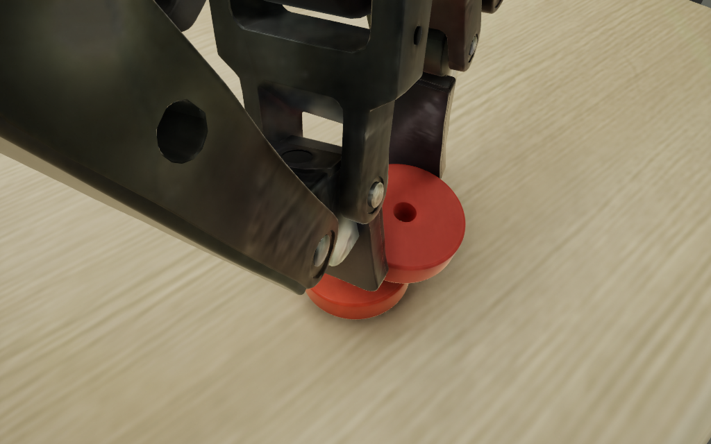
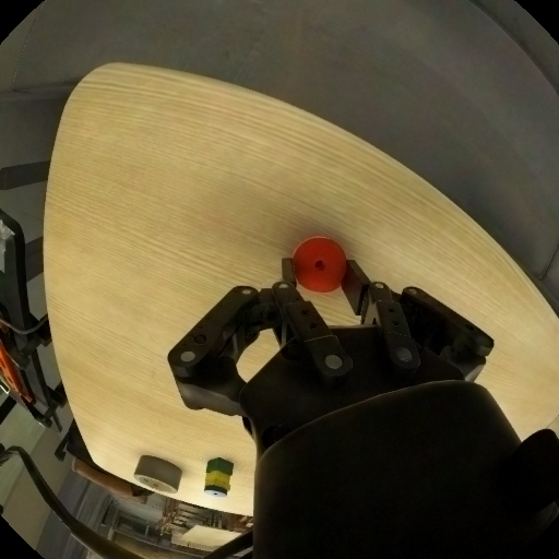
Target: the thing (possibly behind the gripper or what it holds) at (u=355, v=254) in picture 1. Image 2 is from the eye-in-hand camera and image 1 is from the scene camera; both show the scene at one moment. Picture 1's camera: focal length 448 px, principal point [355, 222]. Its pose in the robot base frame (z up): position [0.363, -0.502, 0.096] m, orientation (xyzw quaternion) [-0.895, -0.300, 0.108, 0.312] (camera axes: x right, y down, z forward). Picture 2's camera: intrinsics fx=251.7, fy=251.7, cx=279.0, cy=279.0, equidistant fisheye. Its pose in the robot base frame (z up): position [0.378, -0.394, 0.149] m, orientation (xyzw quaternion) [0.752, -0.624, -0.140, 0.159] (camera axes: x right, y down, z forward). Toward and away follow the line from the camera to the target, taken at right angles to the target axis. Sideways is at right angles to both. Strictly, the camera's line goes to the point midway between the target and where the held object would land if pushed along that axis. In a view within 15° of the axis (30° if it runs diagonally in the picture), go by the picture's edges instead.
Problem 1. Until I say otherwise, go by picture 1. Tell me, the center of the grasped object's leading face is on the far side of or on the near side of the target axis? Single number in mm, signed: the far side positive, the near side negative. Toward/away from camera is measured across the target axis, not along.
3
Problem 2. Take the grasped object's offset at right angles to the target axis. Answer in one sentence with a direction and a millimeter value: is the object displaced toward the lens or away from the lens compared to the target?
It is displaced 3 mm away from the lens.
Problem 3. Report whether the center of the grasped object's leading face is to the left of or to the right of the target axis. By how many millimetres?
Right, 13 mm
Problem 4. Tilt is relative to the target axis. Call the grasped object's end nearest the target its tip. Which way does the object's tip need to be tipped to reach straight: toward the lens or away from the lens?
Toward the lens, by 6°.
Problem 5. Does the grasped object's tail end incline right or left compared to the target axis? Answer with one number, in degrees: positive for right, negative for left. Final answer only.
8
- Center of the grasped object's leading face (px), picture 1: [397, 229]
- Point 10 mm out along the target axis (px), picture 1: [355, 235]
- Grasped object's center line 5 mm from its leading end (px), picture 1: [401, 220]
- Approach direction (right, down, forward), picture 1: [0.01, 0.62, 0.78]
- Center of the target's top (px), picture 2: [325, 271]
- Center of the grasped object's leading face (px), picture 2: [317, 262]
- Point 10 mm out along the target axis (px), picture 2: [327, 276]
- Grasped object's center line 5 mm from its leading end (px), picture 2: [319, 264]
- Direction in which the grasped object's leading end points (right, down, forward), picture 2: [-0.02, -0.25, 0.97]
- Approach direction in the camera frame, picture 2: [0.01, -0.41, 0.91]
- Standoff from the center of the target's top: 10 mm
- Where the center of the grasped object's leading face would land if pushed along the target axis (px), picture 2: [315, 257]
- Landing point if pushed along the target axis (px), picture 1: [395, 249]
